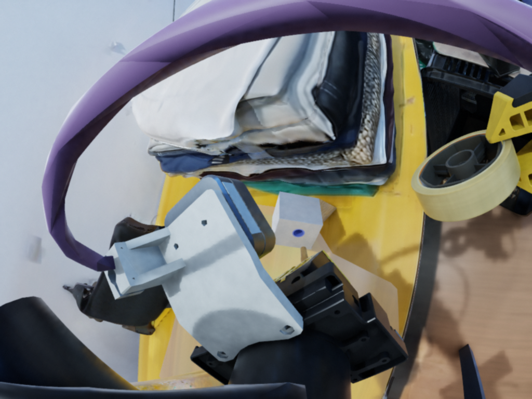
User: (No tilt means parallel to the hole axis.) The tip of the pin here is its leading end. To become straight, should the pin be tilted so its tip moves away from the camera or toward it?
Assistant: It should be tilted so its tip moves toward the camera.

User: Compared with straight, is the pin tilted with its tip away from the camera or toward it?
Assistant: It's tilted with its tip away from the camera.

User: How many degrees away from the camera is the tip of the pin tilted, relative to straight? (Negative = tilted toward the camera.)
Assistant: 14.1°

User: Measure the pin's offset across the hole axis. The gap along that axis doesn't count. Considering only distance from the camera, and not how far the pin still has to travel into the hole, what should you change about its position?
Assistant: Move it farther from the camera

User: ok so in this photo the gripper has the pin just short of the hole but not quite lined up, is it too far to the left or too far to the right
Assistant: too far to the right
